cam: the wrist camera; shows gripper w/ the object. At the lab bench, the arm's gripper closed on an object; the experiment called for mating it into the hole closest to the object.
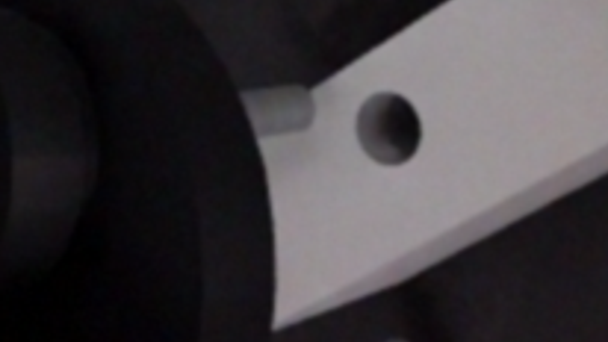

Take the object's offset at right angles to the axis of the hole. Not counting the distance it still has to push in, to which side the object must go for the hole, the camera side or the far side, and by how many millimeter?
To the camera side, 7.1 mm.
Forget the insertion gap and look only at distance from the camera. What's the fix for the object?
Move it toward the camera.
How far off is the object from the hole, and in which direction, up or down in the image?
3.8 mm up
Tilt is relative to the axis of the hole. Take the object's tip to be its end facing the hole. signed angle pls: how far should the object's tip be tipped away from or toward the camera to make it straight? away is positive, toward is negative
+7°
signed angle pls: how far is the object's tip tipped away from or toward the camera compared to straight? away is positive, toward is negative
-7°
